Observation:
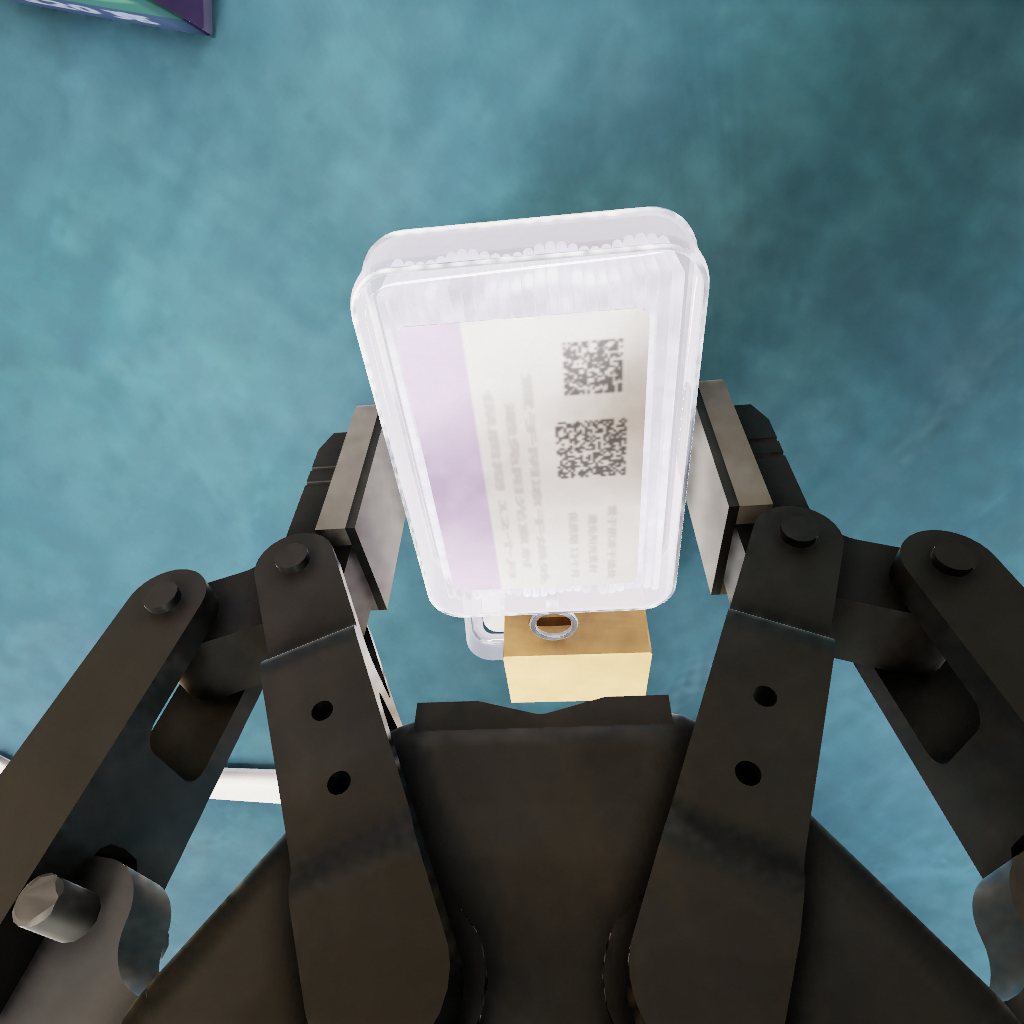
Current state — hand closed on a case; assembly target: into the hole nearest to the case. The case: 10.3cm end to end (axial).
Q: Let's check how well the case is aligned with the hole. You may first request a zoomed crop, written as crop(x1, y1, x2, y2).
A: crop(460, 520, 670, 730)
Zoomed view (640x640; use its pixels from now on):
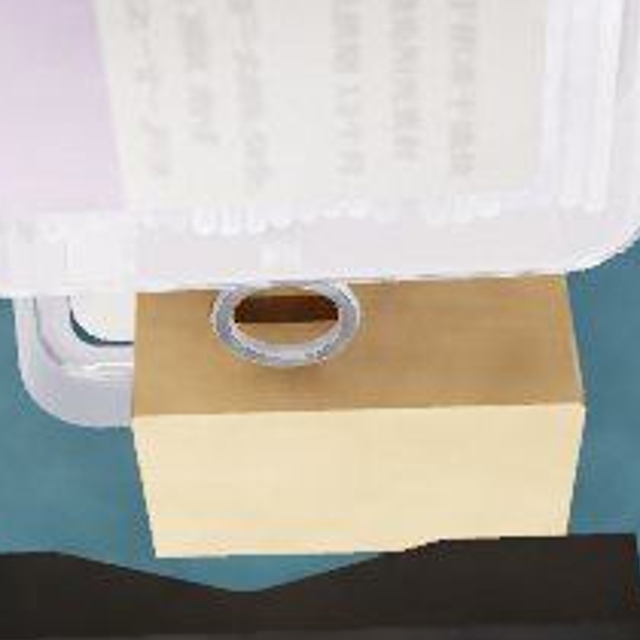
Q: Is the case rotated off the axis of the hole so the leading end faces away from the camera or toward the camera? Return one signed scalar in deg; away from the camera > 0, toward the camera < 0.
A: -6.8
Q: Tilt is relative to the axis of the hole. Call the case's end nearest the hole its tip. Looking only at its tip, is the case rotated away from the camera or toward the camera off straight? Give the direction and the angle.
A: Toward the camera, 6.8°
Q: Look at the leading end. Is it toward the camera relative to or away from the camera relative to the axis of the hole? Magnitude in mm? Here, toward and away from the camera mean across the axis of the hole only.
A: toward, 6.2 mm
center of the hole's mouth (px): (283, 309)
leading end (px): (289, 362)
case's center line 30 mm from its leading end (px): (269, 120)
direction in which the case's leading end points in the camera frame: [0.10, 0.75, 0.65]
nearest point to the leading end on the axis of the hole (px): (283, 302)
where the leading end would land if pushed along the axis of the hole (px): (290, 369)
